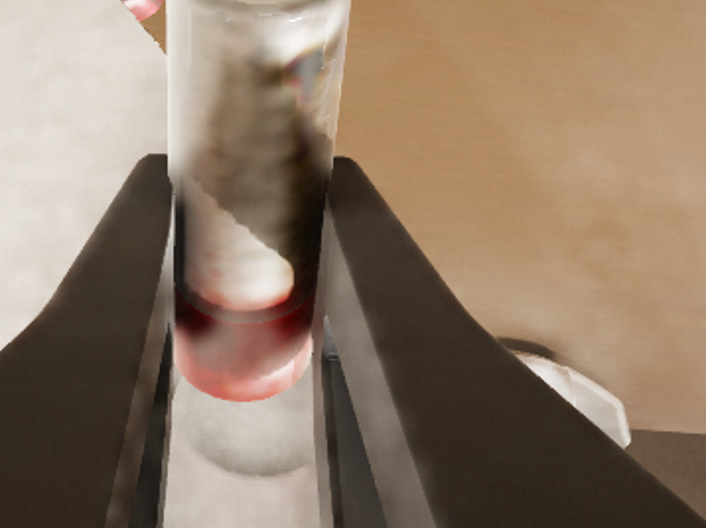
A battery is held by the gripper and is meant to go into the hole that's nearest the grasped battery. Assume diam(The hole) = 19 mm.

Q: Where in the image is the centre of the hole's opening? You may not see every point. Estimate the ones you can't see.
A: (258, 384)
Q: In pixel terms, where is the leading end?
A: (240, 352)
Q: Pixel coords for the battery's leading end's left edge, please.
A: (171, 349)
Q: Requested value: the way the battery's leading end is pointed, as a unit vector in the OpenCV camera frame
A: [-0.02, 0.69, 0.72]
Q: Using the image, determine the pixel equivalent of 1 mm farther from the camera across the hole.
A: 9.5
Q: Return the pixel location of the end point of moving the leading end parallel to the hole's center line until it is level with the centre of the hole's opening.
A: (240, 368)
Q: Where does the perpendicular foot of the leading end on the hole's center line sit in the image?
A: (259, 369)
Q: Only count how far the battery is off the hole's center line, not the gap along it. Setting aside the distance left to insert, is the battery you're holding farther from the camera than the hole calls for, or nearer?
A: Farther
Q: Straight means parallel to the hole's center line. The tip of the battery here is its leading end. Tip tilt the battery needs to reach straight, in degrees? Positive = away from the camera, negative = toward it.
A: +19°
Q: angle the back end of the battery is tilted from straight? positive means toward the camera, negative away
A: -19°
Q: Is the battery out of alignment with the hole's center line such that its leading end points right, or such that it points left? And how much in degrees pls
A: Left, 1°
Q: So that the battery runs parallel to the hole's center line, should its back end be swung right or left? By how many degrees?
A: Left, 1°
